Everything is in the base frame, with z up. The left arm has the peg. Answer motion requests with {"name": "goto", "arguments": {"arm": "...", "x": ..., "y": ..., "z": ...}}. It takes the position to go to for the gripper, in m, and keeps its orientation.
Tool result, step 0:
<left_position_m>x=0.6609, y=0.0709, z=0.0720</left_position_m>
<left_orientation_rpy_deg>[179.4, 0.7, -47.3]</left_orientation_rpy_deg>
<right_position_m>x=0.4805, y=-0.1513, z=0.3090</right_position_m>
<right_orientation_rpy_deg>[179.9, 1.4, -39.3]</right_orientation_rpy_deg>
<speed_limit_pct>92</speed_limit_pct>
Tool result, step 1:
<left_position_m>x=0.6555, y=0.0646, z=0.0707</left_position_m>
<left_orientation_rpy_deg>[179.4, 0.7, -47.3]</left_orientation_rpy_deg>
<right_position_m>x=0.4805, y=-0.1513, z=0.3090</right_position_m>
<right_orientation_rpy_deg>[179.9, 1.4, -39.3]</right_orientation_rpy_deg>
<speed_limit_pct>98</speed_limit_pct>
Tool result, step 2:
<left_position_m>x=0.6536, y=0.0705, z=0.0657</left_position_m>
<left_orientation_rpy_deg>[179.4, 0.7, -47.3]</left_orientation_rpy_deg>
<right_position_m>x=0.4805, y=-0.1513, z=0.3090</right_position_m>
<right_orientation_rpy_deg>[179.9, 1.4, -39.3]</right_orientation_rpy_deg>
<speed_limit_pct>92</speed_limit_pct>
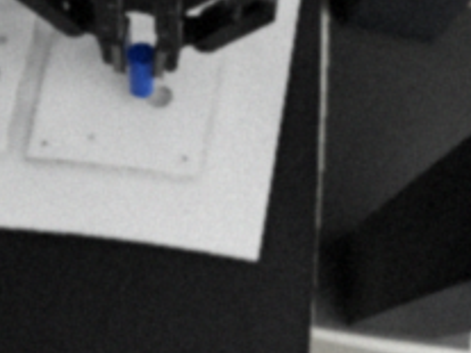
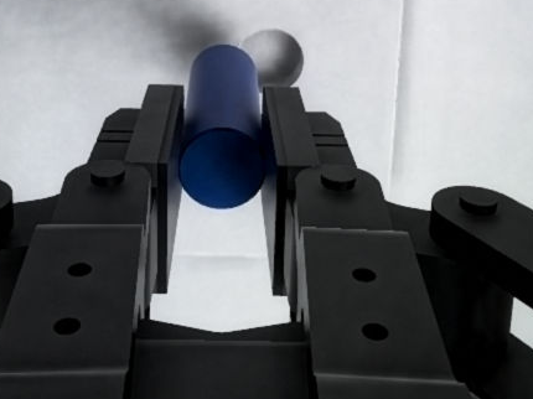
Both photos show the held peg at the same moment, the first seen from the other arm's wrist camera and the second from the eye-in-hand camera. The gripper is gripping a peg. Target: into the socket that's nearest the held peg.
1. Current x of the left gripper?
0.6536
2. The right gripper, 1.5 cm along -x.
{"name": "goto", "arguments": {"arm": "right", "x": 0.4655, "y": -0.1513, "z": 0.3090}}
